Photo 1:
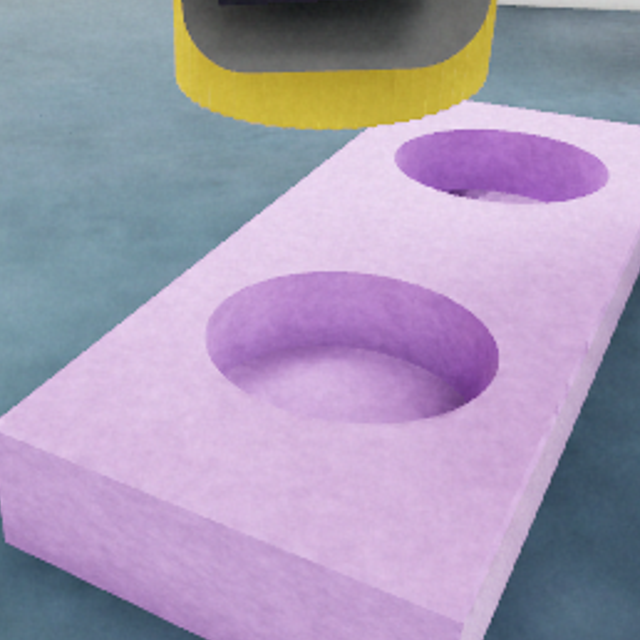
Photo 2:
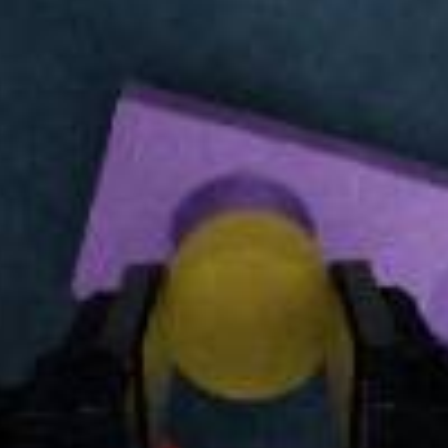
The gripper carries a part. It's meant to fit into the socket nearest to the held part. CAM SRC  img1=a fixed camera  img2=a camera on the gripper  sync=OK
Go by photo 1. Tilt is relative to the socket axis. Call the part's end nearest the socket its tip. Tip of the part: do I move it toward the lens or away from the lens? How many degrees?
Toward the lens, 3.8°

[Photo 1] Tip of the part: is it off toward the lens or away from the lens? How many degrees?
Away from the lens, 3.8°

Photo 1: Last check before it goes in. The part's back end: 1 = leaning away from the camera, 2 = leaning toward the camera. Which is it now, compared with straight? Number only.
2

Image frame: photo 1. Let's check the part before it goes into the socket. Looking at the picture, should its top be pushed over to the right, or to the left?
Right

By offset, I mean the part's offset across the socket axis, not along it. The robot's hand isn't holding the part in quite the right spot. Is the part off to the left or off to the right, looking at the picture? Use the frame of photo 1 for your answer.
It's off to the left.

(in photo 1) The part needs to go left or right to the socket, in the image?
Right

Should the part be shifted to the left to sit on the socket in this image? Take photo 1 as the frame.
No
